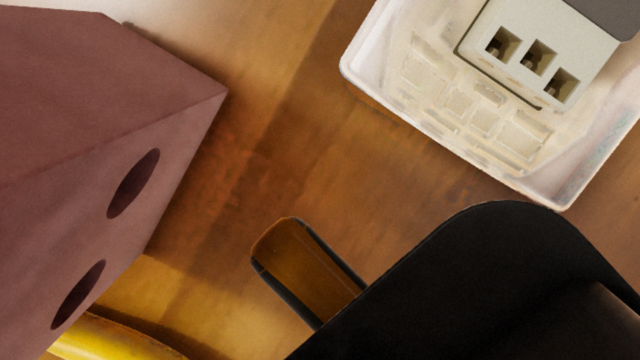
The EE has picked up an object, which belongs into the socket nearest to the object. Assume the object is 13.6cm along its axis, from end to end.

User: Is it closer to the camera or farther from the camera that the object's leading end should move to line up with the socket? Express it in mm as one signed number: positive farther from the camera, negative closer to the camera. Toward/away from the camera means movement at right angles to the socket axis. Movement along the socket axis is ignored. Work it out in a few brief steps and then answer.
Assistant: Leading end at (265, 231), socket at (134, 183)
Gap along the axis ≈ 30.0 mm
Pushed straight in, it lands at (148, 165)
Its miss has a component of 1.6 px farther from the camera
Scale that way ≈ 1.17 px/mm
Offset = 1.6 / 1.17 = 1.4 mm
So: -1.4

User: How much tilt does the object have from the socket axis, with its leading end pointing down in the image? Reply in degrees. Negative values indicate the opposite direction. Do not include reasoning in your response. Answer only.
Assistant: -15

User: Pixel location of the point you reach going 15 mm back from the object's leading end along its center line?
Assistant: (310, 275)

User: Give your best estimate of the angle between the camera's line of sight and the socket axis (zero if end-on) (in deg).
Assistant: 76

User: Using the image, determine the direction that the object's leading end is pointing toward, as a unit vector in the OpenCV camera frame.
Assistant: [-0.69, -0.72, -0.07]

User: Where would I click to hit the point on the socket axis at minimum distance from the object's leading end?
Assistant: (254, 249)
